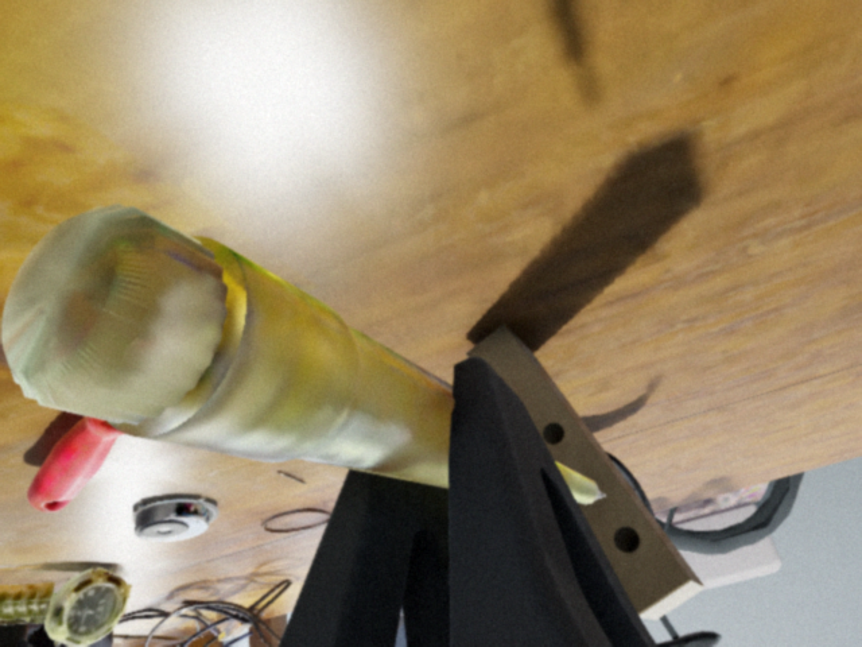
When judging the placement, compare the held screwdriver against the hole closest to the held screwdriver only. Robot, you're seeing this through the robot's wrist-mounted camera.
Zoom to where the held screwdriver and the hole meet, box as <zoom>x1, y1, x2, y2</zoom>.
<zoom>530, 450, 670, 590</zoom>
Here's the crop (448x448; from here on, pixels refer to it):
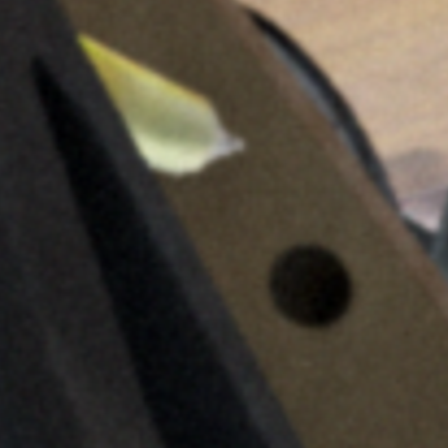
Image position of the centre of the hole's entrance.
(309, 285)
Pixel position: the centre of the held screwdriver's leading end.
(226, 149)
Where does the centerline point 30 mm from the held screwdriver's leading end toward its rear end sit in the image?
(124, 111)
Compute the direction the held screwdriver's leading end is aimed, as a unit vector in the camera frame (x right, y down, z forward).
[0.45, 0.31, 0.84]
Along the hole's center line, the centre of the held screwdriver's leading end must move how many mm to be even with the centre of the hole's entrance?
Hard to tell from nearly end-on: probably 20 to 41 mm. A side view would settle it.
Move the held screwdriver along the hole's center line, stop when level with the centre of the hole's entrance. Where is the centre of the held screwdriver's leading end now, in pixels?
(319, 213)
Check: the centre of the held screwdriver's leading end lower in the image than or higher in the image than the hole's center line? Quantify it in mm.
Higher, 6.1 mm
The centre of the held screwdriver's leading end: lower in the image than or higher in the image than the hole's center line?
Higher
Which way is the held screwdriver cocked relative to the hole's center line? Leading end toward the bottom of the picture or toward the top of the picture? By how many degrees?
Up, 5 deg
